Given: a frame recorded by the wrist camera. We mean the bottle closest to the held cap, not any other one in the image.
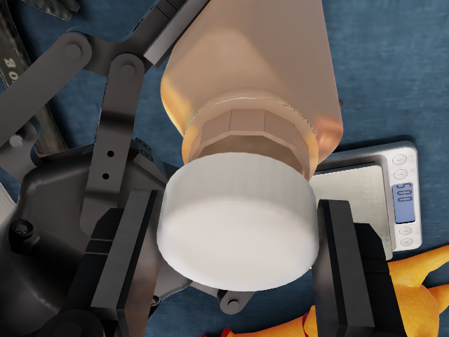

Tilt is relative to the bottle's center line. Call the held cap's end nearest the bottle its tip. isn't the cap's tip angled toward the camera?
yes
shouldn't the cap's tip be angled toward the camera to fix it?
no
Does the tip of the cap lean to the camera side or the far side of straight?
It leans to the camera side, by 7.0°.
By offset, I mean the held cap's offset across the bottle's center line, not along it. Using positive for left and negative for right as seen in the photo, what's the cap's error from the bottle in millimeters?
+1.6 mm
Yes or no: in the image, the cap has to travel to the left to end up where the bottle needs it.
No
